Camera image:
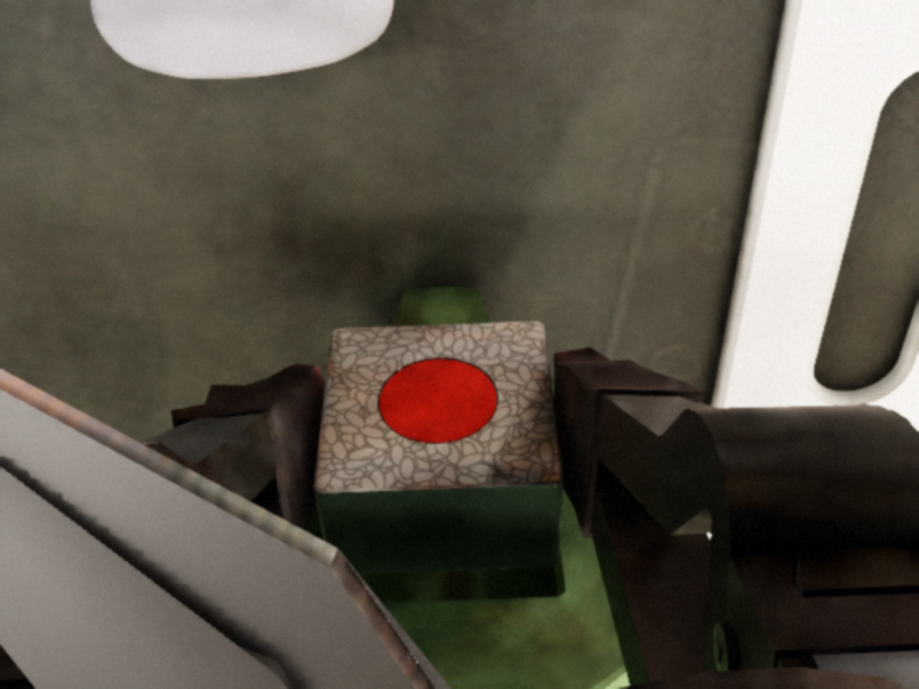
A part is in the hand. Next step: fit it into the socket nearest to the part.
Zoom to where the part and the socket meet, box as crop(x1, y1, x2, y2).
crop(220, 239, 670, 689)
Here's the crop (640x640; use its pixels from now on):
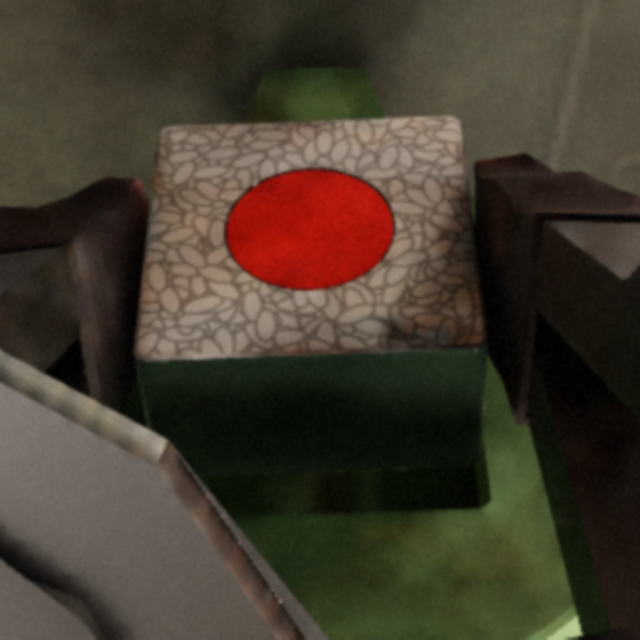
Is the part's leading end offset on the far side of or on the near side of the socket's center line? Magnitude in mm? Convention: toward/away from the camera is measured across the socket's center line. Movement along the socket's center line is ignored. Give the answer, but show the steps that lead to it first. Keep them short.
Leading end at (317, 347), socket at (318, 386)
Gap along the axis ≈ 2.0 mm
Pushed straight in, it lands at (318, 359)
Its miss has a component of 26.6 px to the far side
Scale that way ≈ 6.14 px/mm
Offset = 26.6 / 6.14 = 4.3 mm
Final answer: Far side, 4.3 mm
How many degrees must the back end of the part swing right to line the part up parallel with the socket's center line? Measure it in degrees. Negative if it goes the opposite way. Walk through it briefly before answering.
Leading end at (317, 347)
20 mm back along its center line: (310, 229)
If it were straight, that would be at (310, 220)
The difference has a component of 1.0 px left
At about 9.01 px/mm, that's 1.0 / 9.01 = 0.1 mm
Its back end leans asin(0.1 / 20) = 0° that way
Final answer: 0
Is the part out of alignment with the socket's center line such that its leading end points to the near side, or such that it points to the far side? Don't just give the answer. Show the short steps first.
If it were straight, the part would be seen about 45° from end-on
It's seen about 40° from end-on
Its back end leans 45 - 40 = 5° to the near side, so its leading end points to the far side
Final answer: Far side
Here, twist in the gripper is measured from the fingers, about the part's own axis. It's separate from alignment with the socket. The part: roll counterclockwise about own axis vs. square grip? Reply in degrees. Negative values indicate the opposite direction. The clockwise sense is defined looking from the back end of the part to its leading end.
-1
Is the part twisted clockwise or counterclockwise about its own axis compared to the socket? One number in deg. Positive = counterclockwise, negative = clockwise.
0
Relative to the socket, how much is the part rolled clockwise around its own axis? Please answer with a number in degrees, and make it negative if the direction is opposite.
0
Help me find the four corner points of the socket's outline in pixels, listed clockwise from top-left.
(173, 284), (461, 273), (492, 507), (148, 520)
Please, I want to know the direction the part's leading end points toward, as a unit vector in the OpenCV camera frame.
[0.03, 0.74, 0.67]
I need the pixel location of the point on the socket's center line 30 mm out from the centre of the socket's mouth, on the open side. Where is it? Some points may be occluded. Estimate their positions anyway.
(307, 188)
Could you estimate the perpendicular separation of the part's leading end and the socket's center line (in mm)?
4.3 mm
